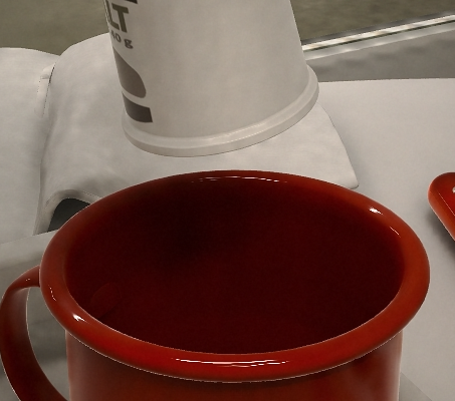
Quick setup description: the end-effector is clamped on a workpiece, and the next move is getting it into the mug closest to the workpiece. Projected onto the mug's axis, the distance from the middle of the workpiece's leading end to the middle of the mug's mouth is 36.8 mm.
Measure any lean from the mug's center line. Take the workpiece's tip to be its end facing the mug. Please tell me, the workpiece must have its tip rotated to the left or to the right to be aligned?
To the left.

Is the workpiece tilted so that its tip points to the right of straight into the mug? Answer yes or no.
yes

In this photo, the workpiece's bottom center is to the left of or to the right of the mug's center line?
Left

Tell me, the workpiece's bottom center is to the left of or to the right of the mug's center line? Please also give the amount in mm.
Left, 2 mm

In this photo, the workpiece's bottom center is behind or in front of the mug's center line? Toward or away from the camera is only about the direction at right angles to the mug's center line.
Behind

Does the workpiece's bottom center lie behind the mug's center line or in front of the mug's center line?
Behind

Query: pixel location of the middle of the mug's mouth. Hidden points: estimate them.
(235,258)

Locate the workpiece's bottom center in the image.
(220,108)

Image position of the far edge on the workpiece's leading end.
(219,66)

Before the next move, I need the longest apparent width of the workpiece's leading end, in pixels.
201 px

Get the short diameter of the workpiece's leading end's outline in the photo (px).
87 px

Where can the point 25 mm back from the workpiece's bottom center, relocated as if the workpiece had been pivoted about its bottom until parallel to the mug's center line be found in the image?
(217,6)

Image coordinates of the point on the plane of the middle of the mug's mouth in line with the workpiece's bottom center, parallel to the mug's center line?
(224,248)
